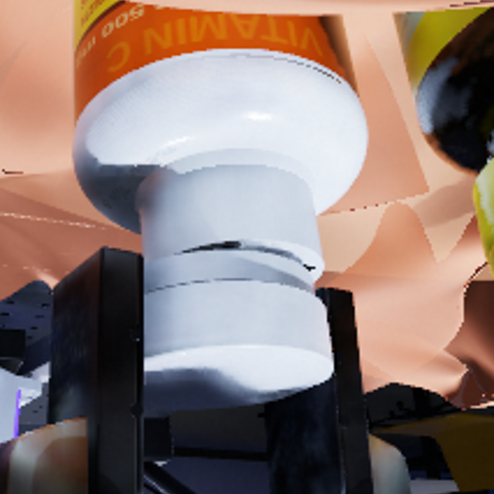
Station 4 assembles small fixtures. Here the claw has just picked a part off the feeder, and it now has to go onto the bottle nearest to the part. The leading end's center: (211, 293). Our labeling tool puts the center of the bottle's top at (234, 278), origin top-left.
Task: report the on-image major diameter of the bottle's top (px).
181
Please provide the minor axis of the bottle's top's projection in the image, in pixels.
67
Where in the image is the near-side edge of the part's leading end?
(205, 250)
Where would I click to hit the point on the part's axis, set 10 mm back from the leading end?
(215, 346)
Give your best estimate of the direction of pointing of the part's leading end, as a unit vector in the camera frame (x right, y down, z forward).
[-0.08, -0.90, 0.42]
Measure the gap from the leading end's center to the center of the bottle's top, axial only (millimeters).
2
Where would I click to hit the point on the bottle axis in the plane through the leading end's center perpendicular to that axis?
(235, 287)
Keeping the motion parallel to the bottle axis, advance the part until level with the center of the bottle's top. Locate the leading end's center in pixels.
(210, 284)
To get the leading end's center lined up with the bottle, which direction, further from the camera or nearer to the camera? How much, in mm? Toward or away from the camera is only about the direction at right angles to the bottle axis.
2 mm nearer
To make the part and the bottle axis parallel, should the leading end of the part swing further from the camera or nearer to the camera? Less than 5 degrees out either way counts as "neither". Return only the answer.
neither
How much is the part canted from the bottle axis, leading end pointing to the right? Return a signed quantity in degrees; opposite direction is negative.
+1
